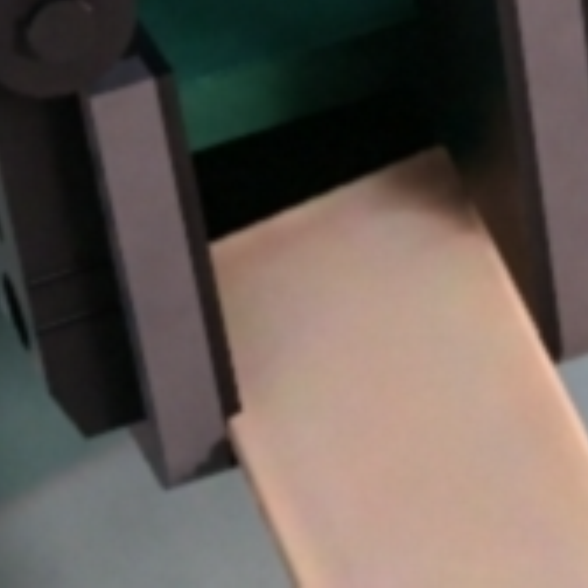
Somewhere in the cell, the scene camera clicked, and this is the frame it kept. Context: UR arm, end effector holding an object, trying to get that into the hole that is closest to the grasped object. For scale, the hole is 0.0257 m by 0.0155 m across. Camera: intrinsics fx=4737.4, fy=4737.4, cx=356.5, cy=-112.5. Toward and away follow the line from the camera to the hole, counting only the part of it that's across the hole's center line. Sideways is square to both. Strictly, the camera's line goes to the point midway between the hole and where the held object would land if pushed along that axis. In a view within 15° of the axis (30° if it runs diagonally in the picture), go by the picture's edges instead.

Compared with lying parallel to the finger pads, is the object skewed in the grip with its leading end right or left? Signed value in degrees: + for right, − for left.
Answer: 0.0

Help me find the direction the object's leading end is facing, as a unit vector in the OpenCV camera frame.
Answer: [-0.36, -0.71, 0.61]

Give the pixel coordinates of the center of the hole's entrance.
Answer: x=330, y=185

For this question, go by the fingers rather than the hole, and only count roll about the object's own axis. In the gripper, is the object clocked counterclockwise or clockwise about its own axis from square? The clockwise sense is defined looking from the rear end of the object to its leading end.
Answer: counterclockwise

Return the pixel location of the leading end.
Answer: x=315, y=248

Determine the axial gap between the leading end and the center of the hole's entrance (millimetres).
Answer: 6

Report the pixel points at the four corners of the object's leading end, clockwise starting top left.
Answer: x=152, y=263, x=441, y=137, x=472, y=234, x=192, y=357

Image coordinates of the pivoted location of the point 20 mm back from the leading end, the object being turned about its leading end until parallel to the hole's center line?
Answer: x=404, y=401

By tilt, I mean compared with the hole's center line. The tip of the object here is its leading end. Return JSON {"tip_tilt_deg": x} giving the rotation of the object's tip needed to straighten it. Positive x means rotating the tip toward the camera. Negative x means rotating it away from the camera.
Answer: {"tip_tilt_deg": -13.6}

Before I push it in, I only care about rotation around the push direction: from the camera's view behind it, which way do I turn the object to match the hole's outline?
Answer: Clockwise

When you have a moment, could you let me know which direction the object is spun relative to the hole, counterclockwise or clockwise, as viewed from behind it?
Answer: Counterclockwise

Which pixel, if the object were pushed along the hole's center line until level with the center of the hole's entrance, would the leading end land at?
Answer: x=289, y=203
